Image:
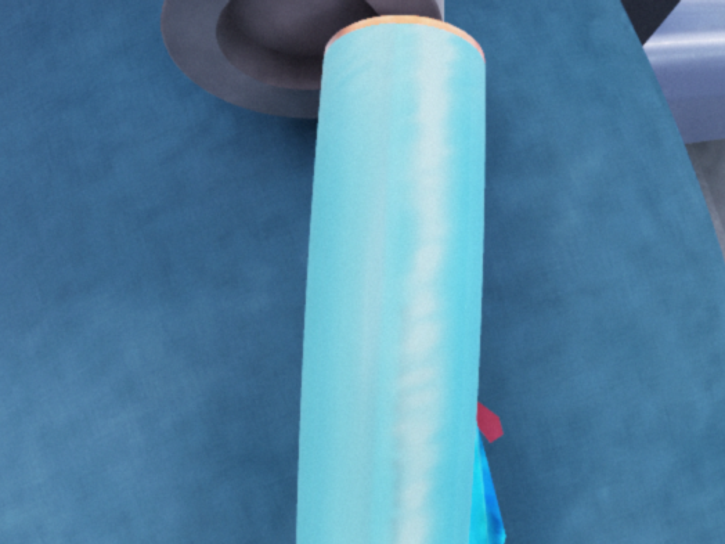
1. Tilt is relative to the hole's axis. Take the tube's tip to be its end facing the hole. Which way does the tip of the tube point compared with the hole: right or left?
Left
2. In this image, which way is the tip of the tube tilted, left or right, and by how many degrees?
Left, 2 degrees
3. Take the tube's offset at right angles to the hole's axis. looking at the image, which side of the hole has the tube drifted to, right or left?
right
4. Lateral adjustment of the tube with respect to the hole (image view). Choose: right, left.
Left
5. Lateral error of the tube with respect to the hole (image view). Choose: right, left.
Right
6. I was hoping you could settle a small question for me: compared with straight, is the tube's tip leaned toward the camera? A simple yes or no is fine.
Yes
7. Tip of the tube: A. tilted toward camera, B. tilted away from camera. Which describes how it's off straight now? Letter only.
A
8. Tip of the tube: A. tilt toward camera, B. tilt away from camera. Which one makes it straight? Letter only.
B
